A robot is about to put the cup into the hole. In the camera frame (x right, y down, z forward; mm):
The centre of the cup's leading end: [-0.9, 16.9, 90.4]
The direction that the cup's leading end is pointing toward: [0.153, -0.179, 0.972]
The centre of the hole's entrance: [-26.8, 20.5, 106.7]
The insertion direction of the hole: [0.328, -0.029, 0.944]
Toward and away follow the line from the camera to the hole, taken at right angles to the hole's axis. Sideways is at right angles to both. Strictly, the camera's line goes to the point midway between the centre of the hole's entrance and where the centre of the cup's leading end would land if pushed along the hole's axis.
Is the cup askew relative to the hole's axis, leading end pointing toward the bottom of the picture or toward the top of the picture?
Up

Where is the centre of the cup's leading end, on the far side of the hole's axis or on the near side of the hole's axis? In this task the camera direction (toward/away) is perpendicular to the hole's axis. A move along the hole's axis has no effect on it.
Near side

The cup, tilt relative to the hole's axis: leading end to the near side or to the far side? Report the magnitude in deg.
Far side, 6°
